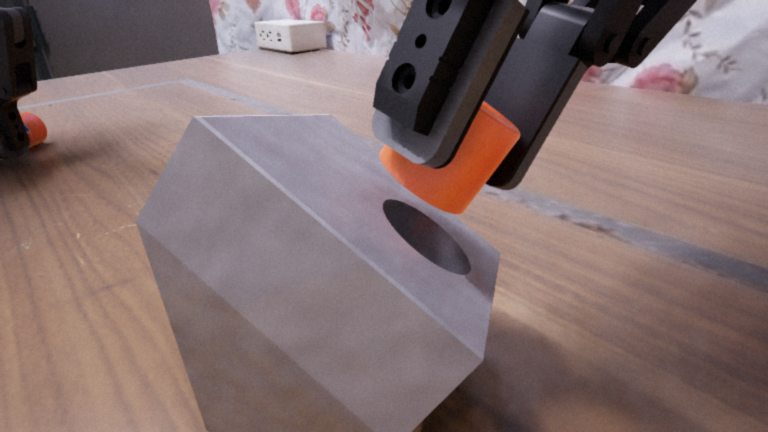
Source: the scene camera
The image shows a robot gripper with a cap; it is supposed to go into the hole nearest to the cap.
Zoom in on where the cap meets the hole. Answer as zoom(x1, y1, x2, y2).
zoom(280, 100, 510, 330)
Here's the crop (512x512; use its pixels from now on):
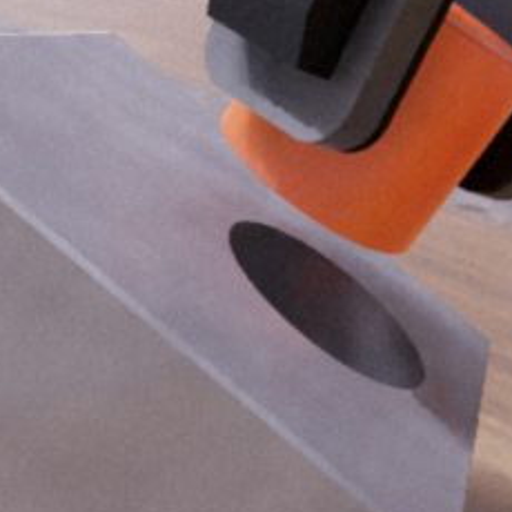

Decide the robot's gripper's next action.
Swing the cap's back end 2.2° right and 2.5° away from the camera, pivoting on its leading end. Move the cap 10.0 mm right and 6.3 mm toward the camera. Then push it straight in.

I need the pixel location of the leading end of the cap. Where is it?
(316, 181)

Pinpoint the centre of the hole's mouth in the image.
(328, 301)

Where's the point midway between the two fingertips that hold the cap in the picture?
(394, 89)

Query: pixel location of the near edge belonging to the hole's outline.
(305, 337)

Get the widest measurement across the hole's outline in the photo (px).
246

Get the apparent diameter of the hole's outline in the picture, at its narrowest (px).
76

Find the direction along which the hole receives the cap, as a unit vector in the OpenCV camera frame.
[-0.58, 0.74, 0.33]

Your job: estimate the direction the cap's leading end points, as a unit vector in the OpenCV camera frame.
[-0.54, 0.76, 0.37]

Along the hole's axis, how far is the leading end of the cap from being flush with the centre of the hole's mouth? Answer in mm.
8.7 mm

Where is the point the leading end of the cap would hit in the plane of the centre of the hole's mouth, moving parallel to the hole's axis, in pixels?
(273, 236)

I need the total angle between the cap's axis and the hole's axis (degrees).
3.3
